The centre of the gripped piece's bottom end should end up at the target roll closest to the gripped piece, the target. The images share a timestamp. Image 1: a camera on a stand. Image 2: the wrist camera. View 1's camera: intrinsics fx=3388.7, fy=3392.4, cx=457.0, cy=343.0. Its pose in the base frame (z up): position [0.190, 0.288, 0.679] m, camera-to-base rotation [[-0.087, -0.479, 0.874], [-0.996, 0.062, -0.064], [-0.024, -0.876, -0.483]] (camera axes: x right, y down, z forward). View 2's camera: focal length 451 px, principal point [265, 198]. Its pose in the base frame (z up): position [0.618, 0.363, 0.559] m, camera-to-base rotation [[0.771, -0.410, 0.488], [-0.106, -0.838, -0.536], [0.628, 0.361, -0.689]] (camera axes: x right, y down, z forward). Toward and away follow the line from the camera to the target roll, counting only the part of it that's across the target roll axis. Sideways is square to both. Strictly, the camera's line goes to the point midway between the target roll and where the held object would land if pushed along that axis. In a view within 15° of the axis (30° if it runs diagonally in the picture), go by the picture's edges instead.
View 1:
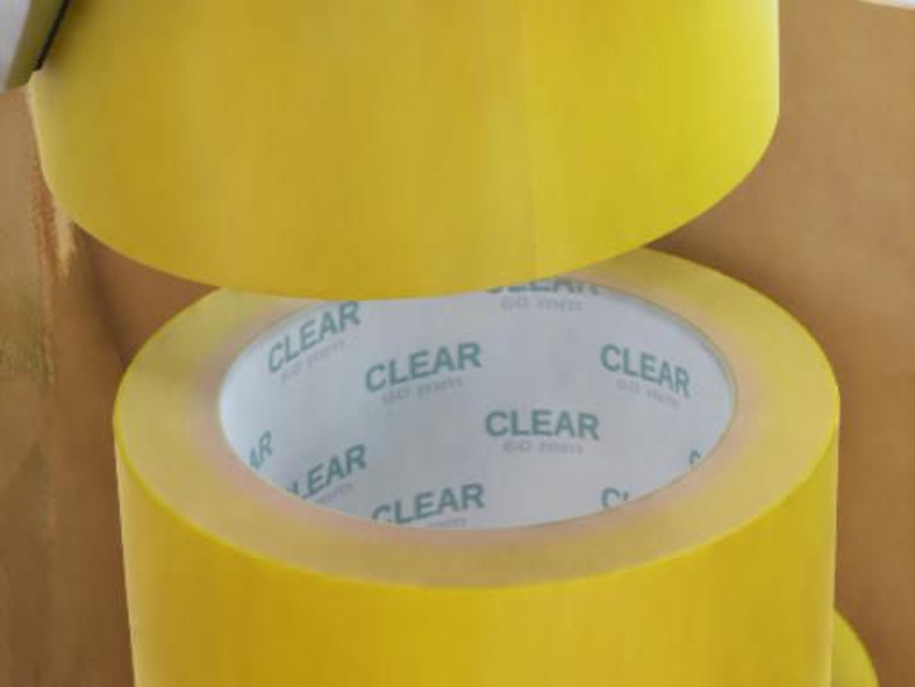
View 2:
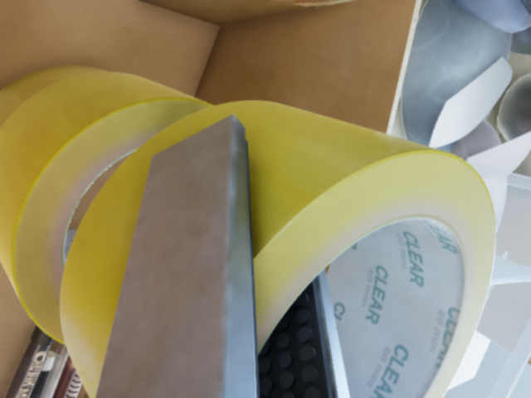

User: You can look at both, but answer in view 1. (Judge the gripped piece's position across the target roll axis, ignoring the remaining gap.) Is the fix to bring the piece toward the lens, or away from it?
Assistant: Toward the lens, 4 mm.
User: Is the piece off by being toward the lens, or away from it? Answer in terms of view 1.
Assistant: Away from the lens, 4 mm.
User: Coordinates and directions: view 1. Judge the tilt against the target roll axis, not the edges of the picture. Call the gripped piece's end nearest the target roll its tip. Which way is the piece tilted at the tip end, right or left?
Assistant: Right
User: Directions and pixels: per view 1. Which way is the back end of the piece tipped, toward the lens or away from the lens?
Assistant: Toward the lens
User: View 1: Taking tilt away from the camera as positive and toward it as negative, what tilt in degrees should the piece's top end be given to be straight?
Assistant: +2°
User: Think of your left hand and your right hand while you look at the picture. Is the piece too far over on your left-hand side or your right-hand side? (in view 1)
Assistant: It's too far over on the left-hand side.
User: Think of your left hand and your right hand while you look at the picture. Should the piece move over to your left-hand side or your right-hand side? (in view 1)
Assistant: It should move over to the right-hand side.
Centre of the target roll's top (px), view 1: [475, 392]
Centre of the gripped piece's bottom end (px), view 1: [408, 114]
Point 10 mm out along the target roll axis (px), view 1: [474, 339]
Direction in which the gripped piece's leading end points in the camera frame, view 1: [0.07, 0.85, 0.51]
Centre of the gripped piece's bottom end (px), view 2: [236, 267]
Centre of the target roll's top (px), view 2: [165, 235]
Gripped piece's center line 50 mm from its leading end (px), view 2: [337, 348]
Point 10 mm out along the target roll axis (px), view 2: [176, 245]
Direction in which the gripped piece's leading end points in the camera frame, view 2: [-0.60, -0.33, 0.73]
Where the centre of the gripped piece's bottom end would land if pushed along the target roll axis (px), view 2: [169, 213]
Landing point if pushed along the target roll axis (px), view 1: [417, 383]
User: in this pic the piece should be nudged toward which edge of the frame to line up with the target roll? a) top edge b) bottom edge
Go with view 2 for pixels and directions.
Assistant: b
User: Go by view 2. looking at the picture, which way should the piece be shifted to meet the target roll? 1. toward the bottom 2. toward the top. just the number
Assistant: 1
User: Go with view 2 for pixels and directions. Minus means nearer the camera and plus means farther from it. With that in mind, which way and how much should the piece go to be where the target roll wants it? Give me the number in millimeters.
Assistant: +6 mm
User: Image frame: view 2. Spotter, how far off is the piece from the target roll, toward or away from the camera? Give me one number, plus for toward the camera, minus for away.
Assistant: +6 mm
